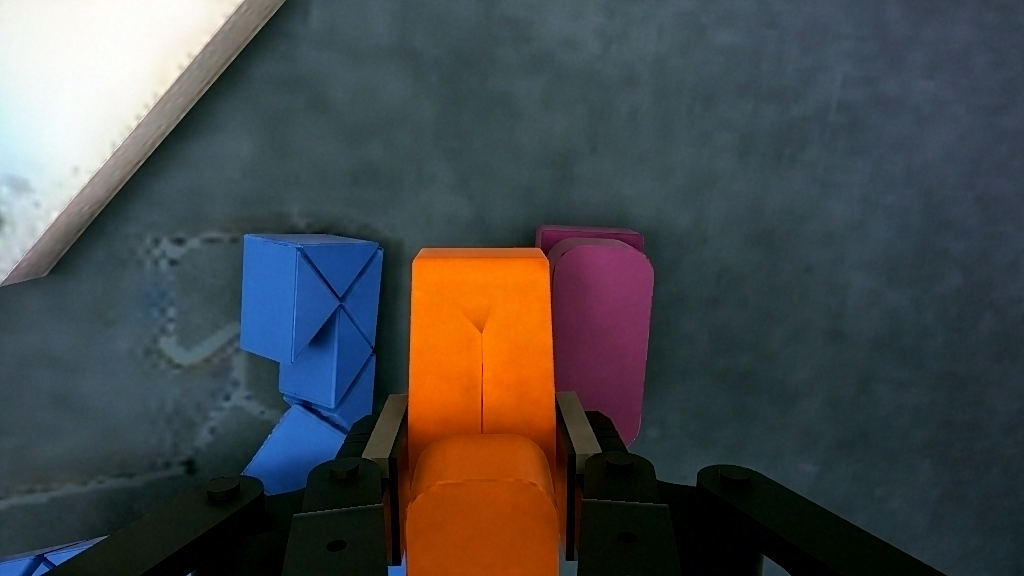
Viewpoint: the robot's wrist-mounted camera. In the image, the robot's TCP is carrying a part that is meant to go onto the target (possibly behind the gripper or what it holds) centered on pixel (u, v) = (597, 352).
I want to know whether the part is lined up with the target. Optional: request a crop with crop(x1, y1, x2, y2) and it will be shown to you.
crop(170, 56, 690, 576)
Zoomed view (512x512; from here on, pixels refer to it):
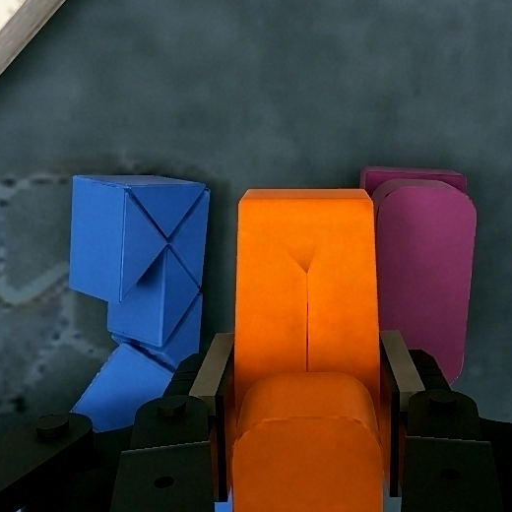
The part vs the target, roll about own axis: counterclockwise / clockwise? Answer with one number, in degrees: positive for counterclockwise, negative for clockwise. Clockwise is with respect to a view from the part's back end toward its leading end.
3
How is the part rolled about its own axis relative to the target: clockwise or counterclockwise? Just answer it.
Counterclockwise
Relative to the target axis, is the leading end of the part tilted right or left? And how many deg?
1 degree right
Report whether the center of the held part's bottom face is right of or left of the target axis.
Left
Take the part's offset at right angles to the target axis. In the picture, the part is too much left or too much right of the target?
Too much left
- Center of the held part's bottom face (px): (307, 306)
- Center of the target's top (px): (421, 292)
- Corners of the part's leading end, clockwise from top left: (246, 188), (366, 188), (364, 415), (252, 417)
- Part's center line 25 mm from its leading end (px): (307, 341)
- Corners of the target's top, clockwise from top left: (377, 184), (481, 189), (461, 392), (364, 390)
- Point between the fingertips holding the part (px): (308, 379)
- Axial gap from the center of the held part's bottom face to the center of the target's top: 8.9 mm
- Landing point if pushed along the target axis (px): (307, 296)
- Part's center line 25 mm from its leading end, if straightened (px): (308, 340)
